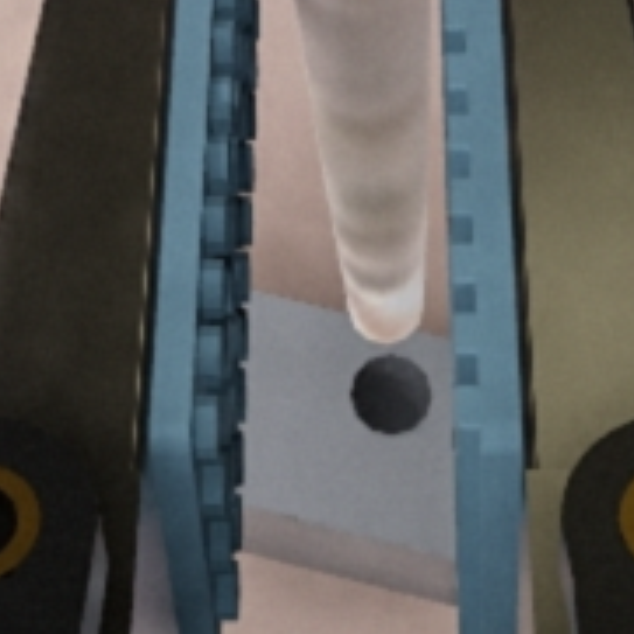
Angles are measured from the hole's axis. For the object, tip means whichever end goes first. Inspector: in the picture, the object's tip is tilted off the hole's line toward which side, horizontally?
Right

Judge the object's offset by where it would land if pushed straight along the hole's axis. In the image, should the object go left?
No

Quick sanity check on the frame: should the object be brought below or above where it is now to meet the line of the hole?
Below
